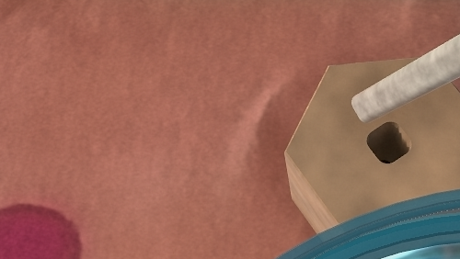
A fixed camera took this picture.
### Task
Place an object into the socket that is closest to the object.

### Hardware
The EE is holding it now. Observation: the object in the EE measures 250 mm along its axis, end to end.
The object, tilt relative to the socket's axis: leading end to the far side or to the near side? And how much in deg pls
Far side, 2°
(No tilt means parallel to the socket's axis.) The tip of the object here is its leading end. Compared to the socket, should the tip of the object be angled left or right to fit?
Right.
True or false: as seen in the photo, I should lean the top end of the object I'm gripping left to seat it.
True
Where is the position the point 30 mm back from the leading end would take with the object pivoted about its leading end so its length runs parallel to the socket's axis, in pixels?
(372,47)
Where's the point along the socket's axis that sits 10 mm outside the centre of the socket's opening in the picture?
(391,128)
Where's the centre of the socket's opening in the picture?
(389,142)
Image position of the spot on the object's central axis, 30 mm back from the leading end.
(439,67)
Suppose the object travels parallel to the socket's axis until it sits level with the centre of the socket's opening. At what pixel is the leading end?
(362,139)
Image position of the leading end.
(365,107)
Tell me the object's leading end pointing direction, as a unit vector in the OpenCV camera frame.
[-0.34, 0.19, 0.92]
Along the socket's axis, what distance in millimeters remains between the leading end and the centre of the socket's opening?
21.4 mm
